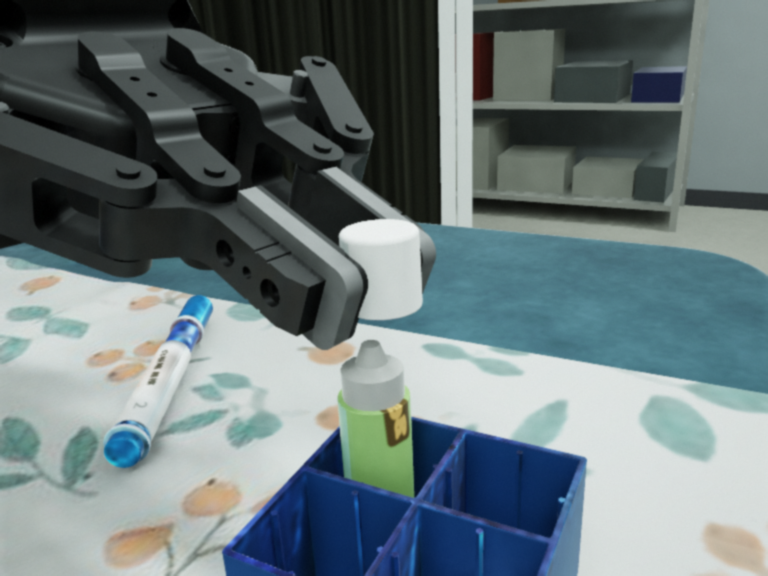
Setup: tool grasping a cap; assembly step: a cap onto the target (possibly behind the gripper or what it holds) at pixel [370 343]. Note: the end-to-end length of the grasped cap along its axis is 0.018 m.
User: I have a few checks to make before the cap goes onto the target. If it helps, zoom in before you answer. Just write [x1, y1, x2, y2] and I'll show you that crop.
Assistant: [320, 190, 510, 380]
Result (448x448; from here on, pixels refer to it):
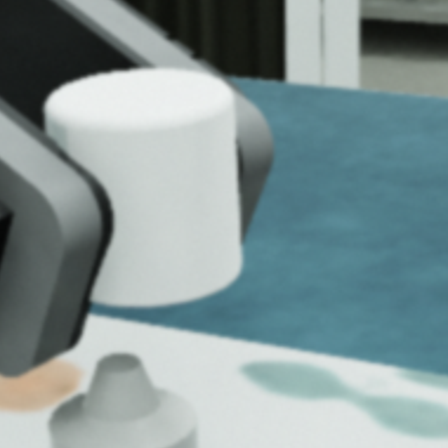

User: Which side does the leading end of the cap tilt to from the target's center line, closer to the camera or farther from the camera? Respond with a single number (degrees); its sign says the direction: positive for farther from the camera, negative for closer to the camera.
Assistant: -1

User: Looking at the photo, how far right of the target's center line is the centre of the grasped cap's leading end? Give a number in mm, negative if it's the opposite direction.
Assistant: +4
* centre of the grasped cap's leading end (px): (150, 272)
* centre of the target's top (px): (119, 362)
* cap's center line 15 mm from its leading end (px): (140, 125)
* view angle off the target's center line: 64°
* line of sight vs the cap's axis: 68°
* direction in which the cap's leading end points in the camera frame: [0.06, 0.93, 0.35]
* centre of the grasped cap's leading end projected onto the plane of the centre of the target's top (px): (155, 363)
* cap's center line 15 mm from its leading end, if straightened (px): (143, 125)
